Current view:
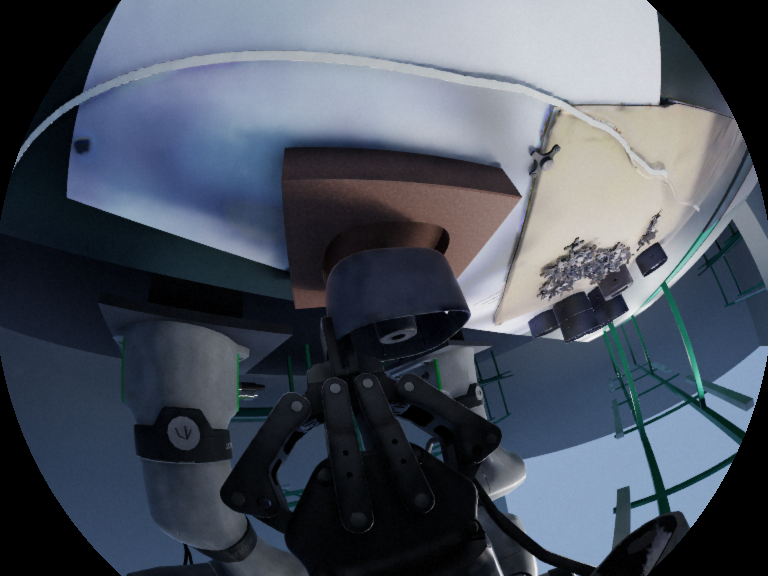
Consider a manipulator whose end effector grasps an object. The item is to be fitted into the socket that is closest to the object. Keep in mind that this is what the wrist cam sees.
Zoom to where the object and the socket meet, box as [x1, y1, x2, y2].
[240, 150, 470, 380]
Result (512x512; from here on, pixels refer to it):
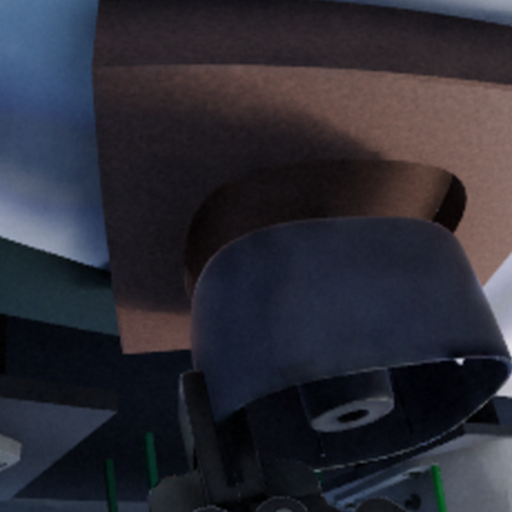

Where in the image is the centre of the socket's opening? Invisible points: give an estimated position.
(323, 253)

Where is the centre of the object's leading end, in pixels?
(319, 292)

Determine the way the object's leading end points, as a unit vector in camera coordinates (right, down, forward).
[-0.22, -0.85, 0.47]

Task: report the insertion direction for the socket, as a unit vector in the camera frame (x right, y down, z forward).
[-0.20, -0.87, 0.45]

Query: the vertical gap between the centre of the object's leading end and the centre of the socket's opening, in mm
13 mm

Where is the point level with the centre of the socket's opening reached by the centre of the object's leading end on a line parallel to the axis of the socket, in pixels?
(311, 256)

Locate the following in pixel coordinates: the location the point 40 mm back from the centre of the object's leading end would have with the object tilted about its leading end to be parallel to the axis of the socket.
(349, 418)

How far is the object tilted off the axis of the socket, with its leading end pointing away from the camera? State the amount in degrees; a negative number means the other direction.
1
